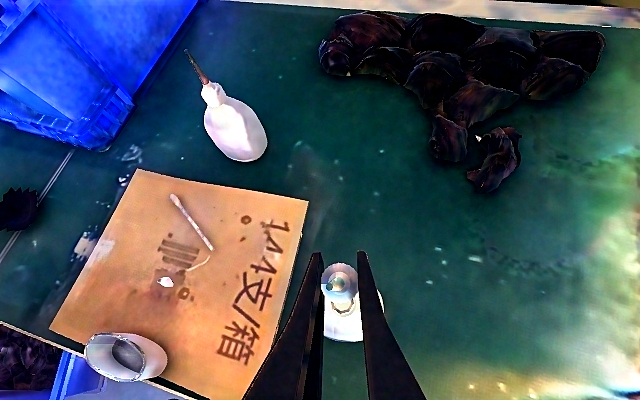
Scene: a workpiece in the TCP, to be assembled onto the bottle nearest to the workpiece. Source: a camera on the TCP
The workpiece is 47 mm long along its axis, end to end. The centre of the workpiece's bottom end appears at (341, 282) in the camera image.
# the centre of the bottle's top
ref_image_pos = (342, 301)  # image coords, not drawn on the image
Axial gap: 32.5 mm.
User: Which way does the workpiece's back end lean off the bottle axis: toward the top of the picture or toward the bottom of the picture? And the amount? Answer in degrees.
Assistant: 11° down
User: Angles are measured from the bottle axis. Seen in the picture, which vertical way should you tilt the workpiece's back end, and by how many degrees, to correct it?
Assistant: Up, 11°
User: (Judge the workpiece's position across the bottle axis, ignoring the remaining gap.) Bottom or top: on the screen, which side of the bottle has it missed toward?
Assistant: top
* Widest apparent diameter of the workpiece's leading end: 39 px
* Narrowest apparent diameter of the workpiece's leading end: 37 px
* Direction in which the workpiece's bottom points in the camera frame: [0.14, 0.22, 0.96]
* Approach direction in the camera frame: [0.14, 0.40, 0.91]
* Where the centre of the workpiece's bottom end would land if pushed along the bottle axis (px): (346, 292)
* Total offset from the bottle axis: 5 mm
